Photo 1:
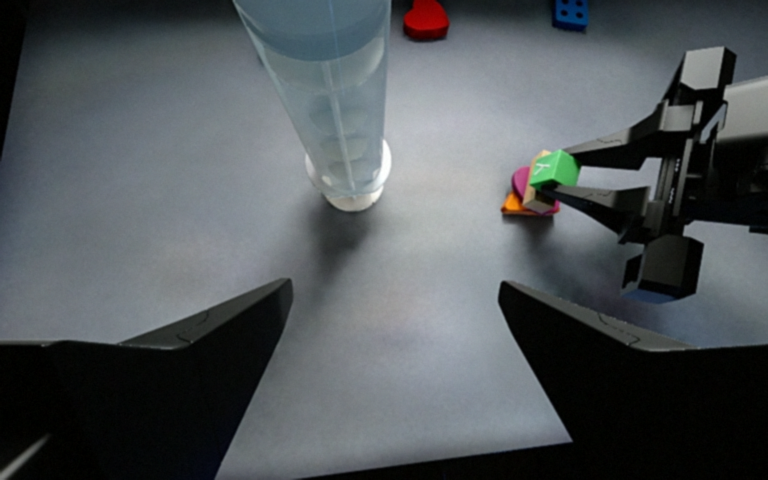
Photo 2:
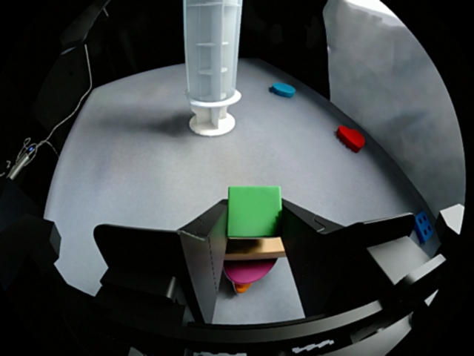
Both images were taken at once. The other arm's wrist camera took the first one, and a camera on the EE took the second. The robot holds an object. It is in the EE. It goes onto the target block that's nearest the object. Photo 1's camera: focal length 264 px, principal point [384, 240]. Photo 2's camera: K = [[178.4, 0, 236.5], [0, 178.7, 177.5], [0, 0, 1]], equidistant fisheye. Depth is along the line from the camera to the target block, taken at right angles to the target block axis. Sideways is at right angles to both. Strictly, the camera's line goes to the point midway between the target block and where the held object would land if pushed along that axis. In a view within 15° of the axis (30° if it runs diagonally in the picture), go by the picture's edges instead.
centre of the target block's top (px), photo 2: [262, 237]
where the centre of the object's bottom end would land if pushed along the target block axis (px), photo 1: [537, 181]
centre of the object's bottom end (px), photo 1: [543, 177]
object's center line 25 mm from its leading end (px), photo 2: [254, 211]
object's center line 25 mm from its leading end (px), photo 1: [566, 171]
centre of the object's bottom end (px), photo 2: [251, 218]

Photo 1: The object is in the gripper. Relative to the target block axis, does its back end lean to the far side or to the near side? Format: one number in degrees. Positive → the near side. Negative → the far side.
-7
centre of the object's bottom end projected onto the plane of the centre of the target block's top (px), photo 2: [250, 223]
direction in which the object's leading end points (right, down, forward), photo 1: [-0.28, 0.02, 0.96]
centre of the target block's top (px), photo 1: [549, 177]

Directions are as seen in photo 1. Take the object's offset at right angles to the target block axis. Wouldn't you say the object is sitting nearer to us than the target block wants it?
Yes

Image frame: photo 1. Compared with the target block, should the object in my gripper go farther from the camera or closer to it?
It should go farther from the camera.
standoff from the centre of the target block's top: 0.90 cm
